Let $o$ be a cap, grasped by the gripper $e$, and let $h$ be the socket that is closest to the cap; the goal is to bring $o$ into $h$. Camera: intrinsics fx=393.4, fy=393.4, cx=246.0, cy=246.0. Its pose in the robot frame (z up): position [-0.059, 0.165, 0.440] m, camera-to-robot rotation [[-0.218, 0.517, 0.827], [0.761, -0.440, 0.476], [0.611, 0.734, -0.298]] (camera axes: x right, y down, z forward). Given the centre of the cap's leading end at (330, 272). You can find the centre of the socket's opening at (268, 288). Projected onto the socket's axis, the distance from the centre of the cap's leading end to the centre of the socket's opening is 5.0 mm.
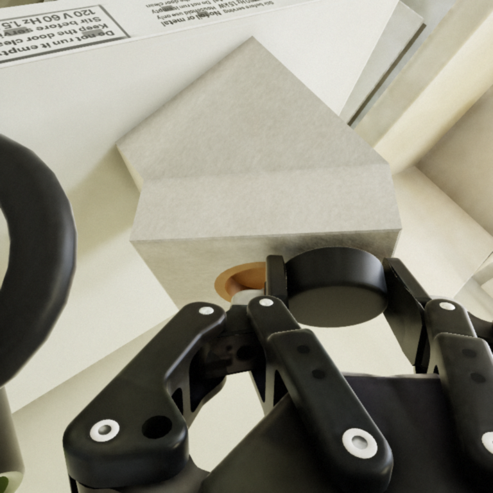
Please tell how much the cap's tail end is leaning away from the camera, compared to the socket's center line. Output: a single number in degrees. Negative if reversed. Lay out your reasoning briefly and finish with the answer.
If it were straight, the cap would be seen about 61° from end-on
It's seen about 60° from end-on
Its tail end leans 61 - 60 = 1° nearer to the camera, so its leading end points further from the camera
So: -1

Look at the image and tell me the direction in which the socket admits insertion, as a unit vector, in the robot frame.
[0.00, 0.66, -0.75]

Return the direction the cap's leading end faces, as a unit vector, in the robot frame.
[0.02, 0.66, -0.75]

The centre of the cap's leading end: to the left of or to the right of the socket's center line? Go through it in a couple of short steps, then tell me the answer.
Leading end at (330, 272), socket at (268, 288)
Gap along the axis ≈ 5.0 mm
Pushed straight in, it lands at (329, 262)
Its miss has a component of 61.1 px to the right
Scale that way ≈ 2.16 px/mm
Offset = 61.1 / 2.16 = 28.3 mm
So: right

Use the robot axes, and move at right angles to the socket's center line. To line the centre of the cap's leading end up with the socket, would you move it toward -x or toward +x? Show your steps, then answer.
Move to the right ≈ -28.3 mm, along [-0.33, 0.71, 0.62]
Move further from the camera ≈ 25.4 mm, along [0.94, 0.25, 0.22]
x: -28.3 × -0.33 + 25.4 × 0.94 = 33.2 mm
So: +x

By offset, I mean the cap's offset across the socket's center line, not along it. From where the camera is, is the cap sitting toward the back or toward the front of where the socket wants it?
front

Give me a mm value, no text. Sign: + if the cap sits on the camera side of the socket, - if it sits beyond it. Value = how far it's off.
25.4

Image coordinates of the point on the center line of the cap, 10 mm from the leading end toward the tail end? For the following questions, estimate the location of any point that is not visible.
(332, 293)

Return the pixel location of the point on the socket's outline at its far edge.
(271, 306)

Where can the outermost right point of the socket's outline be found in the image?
(313, 288)

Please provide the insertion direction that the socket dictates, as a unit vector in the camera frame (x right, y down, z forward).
[0.05, -0.84, 0.54]
